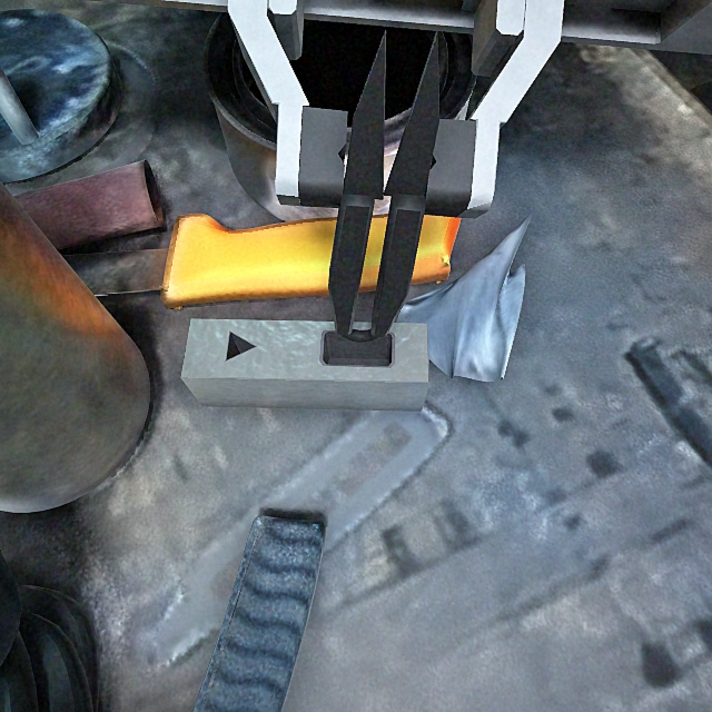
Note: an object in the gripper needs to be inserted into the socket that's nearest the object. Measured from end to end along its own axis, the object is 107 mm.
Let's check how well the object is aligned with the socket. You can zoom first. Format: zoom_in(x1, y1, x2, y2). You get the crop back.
zoom_in(260, 190, 470, 400)
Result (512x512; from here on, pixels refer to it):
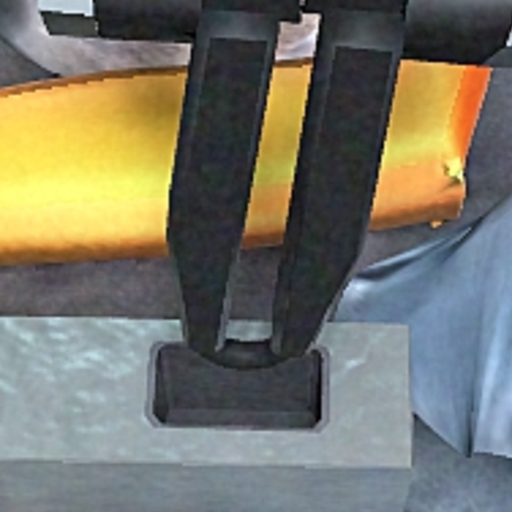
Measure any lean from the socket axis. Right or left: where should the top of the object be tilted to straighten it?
left
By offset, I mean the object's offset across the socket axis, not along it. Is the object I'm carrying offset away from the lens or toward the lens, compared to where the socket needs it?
It's offset away from the lens.
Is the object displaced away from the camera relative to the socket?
Yes
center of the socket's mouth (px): x=238, y=385
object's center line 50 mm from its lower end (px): x=280, y=140
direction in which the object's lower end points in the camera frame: [-0.07, 0.42, 0.90]
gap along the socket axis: 3 mm
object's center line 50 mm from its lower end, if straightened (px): x=238, y=141
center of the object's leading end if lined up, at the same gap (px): x=238, y=376
